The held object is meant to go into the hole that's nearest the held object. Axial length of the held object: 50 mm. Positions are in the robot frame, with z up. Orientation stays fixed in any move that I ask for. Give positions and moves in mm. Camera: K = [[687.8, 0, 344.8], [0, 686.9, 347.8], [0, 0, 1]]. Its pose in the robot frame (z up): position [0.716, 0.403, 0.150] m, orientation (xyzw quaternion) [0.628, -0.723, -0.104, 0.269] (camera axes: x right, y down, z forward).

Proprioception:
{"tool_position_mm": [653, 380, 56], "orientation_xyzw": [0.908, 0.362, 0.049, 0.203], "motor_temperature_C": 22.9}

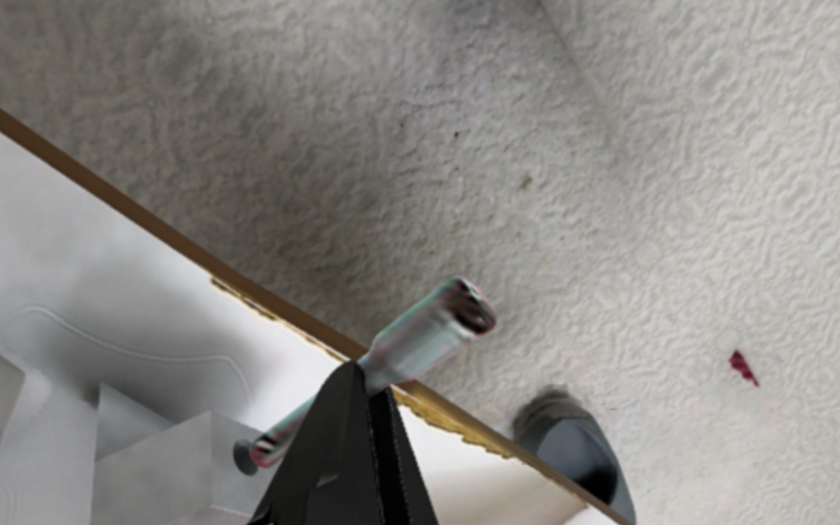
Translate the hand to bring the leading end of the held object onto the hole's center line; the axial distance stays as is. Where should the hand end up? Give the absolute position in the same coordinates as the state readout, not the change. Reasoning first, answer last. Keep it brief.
Now at [653, 380, 56]
Move by [-1, -2, -3]
x: 653 - 1 = 652
y: 380 - 2 = 378
z: 56 - 3 = 53
Final answer: [652, 378, 53]
